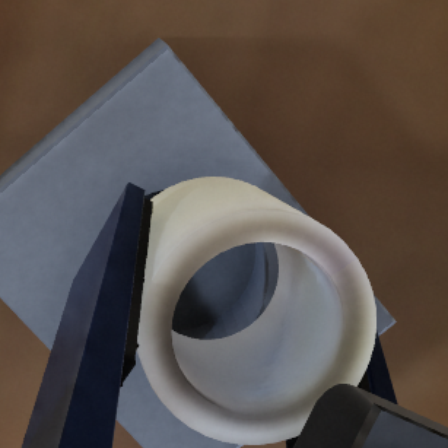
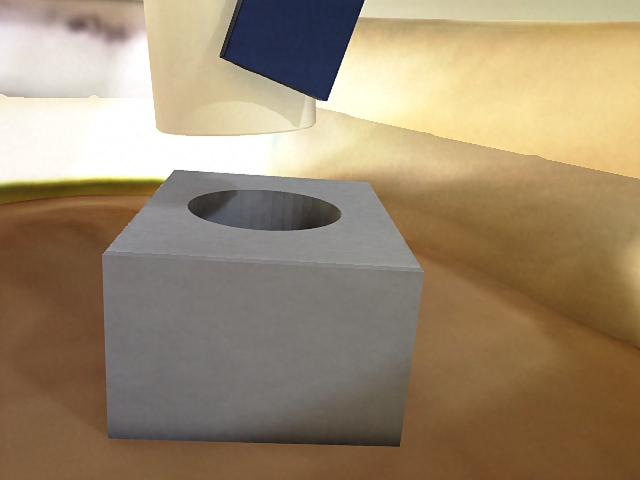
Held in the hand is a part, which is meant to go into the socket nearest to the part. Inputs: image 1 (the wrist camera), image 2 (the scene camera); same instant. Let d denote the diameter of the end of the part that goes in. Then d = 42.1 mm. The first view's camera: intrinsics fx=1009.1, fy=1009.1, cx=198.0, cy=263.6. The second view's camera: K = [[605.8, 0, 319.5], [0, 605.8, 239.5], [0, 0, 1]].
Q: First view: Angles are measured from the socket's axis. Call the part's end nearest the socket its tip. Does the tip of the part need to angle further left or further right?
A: Further right
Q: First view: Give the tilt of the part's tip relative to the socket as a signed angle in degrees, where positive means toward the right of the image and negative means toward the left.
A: -5°
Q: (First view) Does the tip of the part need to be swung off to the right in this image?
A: Yes.
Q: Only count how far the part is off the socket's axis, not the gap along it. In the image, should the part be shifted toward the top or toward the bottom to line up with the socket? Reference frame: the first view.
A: Toward the bottom
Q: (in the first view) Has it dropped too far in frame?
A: No
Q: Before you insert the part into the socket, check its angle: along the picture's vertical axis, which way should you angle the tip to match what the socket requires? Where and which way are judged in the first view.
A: Up
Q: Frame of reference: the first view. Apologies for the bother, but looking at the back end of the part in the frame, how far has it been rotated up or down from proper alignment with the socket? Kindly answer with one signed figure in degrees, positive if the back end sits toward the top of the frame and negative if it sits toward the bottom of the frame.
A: +3°
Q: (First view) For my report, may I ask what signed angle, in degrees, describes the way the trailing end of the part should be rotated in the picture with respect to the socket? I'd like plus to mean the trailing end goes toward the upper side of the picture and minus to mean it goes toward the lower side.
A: -3°
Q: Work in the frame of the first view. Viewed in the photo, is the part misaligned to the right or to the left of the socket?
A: Right
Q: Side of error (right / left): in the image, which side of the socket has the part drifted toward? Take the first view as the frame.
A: Right
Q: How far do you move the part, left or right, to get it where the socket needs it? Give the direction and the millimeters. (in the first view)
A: 5.3 mm left
